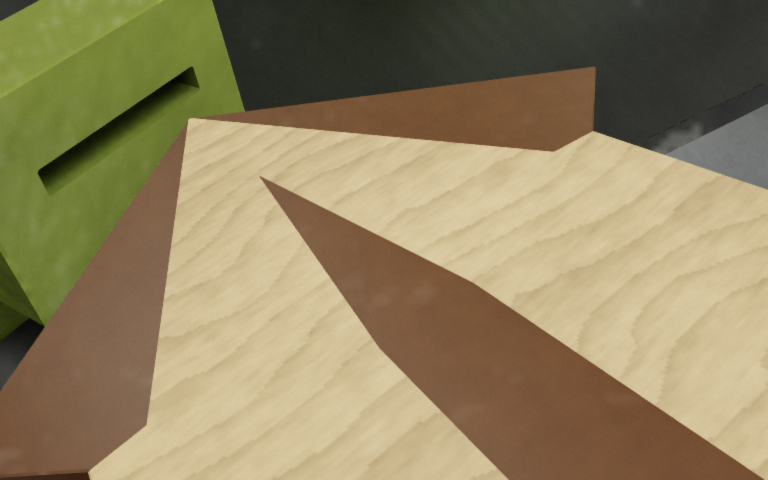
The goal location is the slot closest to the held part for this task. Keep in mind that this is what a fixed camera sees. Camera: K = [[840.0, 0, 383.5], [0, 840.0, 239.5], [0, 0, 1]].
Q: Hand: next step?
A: Tilt the held part's tail end 14° toward the top of the picture and 8° to the far side, pivoting on its leading end. Shift the held part 4 mm toward the bottom of the picture and 8 mm to the far side. Then slide it straight in.
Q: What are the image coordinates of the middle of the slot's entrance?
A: (125, 127)
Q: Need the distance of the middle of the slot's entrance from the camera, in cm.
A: 19.8 cm
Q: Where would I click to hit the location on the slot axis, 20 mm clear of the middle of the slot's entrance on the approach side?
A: (186, 148)
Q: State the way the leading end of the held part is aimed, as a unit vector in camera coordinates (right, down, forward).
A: [-0.63, -0.49, 0.60]
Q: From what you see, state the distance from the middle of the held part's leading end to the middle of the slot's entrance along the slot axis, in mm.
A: 28
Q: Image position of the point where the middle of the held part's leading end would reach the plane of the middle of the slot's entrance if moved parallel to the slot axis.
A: (101, 99)
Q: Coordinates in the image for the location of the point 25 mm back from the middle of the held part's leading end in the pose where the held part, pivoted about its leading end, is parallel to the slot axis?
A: (287, 159)
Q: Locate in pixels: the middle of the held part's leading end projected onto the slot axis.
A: (214, 158)
